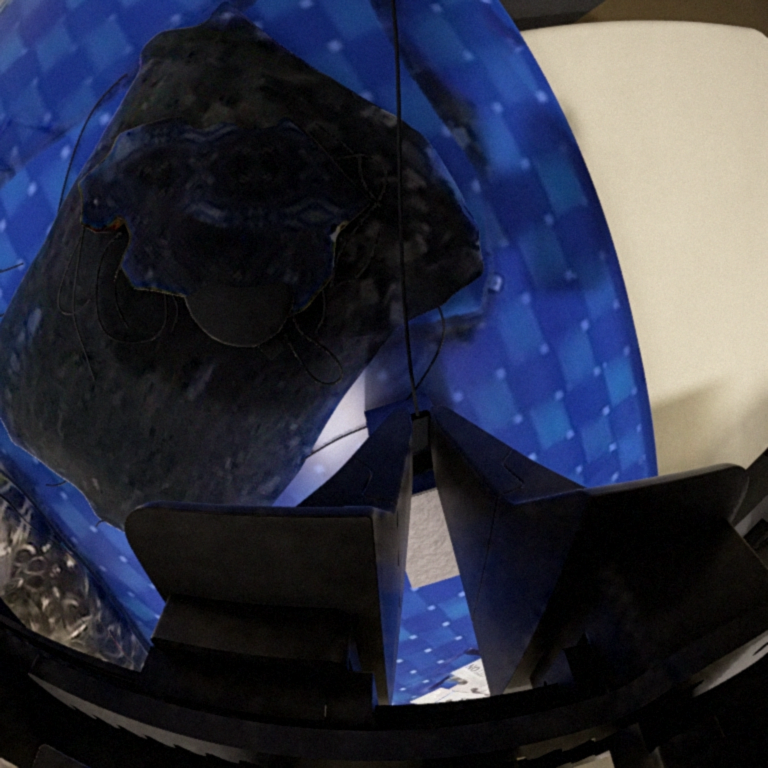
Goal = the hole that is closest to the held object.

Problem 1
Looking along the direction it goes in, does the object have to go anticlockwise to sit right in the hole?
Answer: No
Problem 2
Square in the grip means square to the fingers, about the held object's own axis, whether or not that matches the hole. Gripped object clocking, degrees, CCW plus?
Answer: +25°
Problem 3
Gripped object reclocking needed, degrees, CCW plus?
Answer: -25°
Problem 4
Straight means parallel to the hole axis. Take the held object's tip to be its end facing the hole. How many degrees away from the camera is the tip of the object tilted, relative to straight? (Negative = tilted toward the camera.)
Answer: 4°
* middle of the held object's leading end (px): (420, 447)
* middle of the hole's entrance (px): (423, 461)
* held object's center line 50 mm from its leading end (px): (420, 269)
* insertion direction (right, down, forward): [0.26, 0.89, 0.37]
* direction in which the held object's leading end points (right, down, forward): [0.04, 0.90, 0.43]
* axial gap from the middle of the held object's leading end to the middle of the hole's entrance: 4.7 mm
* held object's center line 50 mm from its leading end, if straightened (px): (373, 274)
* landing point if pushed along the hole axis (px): (423, 460)
